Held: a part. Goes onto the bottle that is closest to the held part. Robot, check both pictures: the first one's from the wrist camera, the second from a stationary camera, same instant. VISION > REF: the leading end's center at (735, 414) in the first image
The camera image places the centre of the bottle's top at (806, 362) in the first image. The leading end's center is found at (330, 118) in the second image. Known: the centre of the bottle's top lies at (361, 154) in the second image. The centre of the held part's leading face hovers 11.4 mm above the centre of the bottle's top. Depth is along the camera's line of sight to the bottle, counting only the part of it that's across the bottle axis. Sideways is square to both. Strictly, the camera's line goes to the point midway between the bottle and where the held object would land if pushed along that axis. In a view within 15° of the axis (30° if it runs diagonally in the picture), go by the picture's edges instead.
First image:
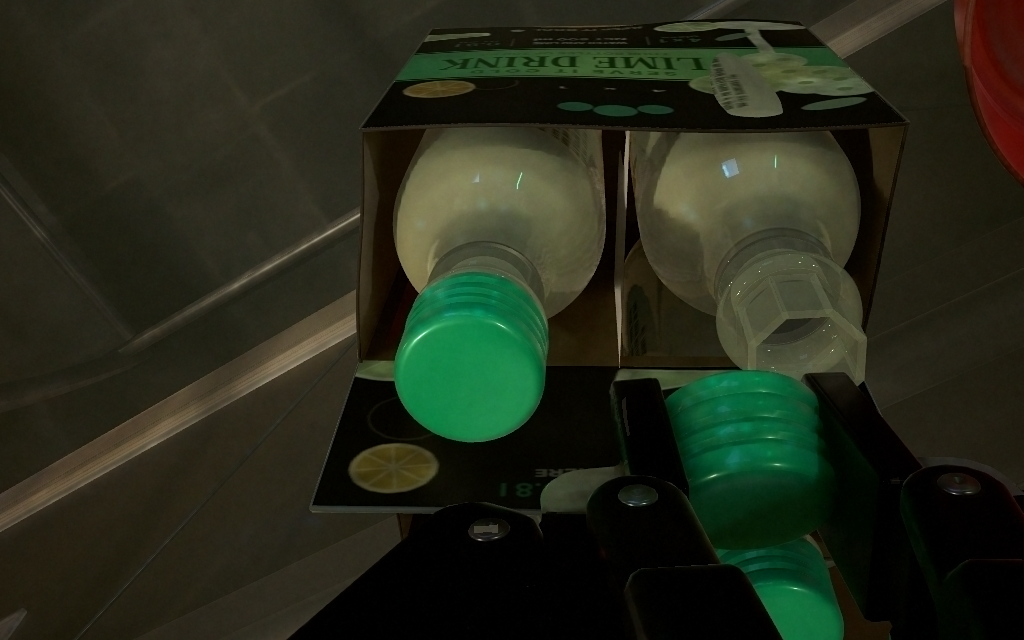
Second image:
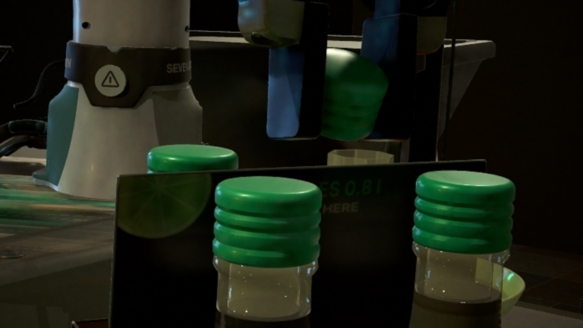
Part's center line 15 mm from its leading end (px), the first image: (749, 500)
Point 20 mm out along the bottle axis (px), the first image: (832, 427)
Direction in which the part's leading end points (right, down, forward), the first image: [0.00, -0.78, 0.62]
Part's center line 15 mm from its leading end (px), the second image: (345, 74)
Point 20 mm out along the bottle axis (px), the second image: (364, 88)
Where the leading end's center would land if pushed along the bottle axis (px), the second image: (328, 156)
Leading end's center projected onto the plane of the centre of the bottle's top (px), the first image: (726, 378)
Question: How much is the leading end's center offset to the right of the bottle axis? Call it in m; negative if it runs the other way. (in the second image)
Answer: -0.0097
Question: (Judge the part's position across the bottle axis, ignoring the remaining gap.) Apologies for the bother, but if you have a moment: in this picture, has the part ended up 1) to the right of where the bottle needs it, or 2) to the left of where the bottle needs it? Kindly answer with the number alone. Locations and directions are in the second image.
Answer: 2
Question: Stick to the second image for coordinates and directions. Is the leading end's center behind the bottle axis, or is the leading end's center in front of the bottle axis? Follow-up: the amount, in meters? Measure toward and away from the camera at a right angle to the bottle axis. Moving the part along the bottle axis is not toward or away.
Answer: In front, 0.0089 m
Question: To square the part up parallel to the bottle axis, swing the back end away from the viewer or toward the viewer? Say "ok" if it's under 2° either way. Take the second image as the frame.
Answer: Away
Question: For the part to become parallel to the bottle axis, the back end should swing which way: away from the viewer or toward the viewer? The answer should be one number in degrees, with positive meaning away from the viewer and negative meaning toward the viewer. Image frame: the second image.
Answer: 21
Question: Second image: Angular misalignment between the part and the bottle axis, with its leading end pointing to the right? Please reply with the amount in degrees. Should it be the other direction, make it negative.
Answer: -14
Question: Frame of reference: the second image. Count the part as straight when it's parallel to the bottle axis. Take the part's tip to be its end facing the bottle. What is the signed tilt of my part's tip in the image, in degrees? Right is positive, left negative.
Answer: -14°
